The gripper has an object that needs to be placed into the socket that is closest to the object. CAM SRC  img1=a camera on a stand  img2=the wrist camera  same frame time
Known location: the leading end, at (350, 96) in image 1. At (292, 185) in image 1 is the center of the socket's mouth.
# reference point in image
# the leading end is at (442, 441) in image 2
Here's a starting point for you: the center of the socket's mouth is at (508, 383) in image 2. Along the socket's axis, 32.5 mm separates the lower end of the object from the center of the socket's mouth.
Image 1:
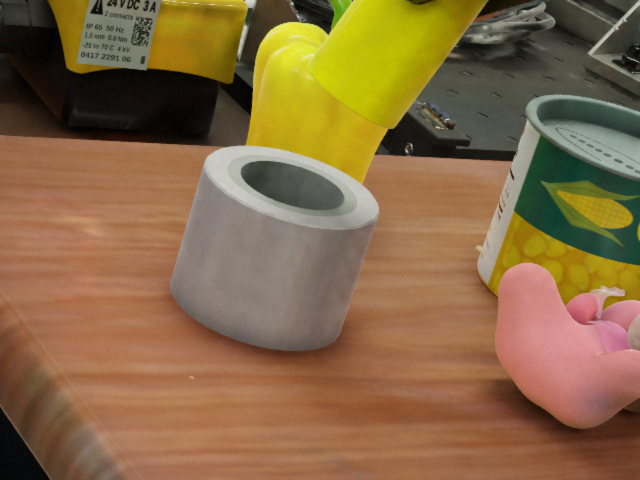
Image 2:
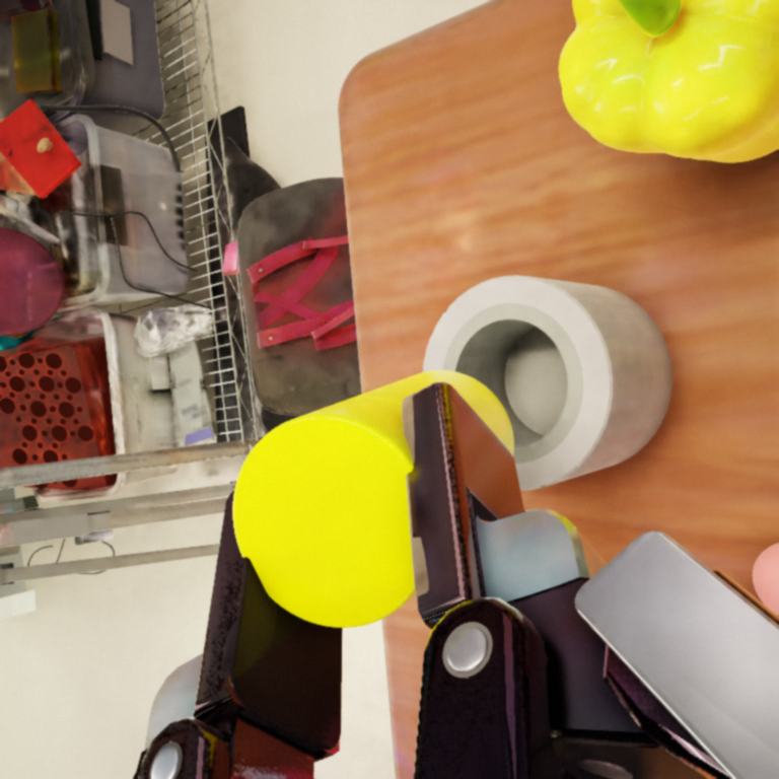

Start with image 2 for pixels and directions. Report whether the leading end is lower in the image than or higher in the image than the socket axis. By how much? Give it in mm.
Lower, 10.7 mm
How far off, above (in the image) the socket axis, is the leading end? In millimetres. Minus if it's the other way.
-10.7
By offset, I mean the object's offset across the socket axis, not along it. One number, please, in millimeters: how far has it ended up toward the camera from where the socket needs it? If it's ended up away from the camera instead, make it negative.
+1.7 mm
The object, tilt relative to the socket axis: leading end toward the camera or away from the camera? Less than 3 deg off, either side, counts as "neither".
Away
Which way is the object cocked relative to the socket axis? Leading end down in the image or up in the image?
Up
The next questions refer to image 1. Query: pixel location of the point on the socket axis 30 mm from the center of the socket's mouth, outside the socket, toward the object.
(322, 88)
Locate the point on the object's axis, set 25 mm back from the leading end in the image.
(403, 22)
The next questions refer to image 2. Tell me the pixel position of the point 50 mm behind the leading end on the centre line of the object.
(349, 506)
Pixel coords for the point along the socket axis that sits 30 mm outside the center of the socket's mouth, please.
(435, 390)
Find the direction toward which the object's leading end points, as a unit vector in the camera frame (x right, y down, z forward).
[0.33, -0.12, 0.94]
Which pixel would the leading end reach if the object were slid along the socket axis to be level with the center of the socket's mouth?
(520, 428)
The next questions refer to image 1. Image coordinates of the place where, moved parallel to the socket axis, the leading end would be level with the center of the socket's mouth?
(317, 202)
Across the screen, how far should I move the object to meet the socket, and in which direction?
8.1 mm to the left
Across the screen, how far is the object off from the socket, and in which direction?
8.1 mm to the right
